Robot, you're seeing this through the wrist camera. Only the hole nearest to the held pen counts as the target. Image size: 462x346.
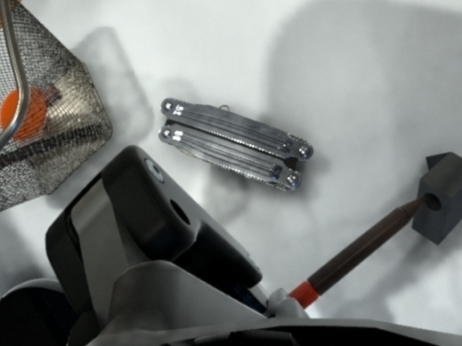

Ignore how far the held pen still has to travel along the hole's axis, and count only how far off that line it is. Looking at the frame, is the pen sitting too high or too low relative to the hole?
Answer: Too high
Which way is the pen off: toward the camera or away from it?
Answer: Toward the camera, 3.5 mm.
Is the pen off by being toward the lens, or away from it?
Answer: Toward the lens, 3.5 mm.
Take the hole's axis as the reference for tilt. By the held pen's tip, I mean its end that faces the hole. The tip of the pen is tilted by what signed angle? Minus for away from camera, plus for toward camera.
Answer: +9°
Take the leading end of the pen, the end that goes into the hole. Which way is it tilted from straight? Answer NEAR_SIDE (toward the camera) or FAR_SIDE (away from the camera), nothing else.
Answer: NEAR_SIDE
